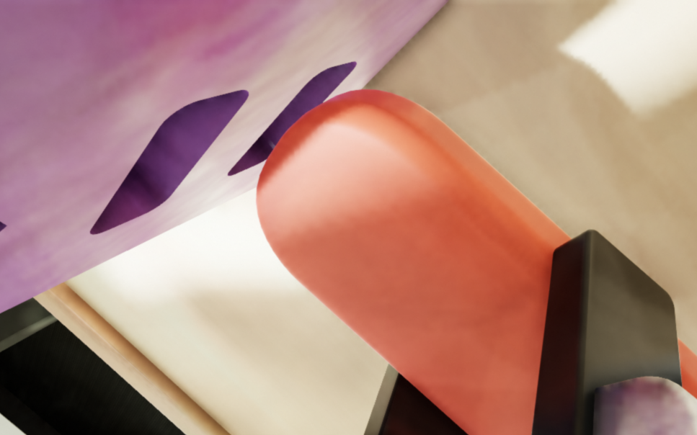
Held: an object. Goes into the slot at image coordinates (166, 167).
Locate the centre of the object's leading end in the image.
(289, 137)

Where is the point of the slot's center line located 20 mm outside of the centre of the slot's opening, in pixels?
(249, 263)

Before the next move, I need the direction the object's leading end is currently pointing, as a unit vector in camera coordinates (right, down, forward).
[-0.73, -0.65, -0.22]

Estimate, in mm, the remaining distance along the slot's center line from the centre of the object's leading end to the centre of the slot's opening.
8 mm

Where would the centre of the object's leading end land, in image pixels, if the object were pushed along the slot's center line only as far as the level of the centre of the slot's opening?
(257, 96)

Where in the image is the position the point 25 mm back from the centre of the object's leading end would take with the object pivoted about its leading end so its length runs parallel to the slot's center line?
(383, 256)

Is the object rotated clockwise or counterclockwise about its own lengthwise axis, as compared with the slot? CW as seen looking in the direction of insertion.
Clockwise

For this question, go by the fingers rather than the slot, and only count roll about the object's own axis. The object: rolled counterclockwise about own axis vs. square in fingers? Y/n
No

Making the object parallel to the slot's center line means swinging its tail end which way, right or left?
Left

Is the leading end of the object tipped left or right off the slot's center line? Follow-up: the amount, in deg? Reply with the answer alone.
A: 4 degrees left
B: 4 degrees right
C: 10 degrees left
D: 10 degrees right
C

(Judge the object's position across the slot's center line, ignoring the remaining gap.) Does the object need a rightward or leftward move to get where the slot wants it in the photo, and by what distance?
Leftward, 19 mm

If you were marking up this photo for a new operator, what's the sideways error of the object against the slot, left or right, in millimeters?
Right, 19 mm
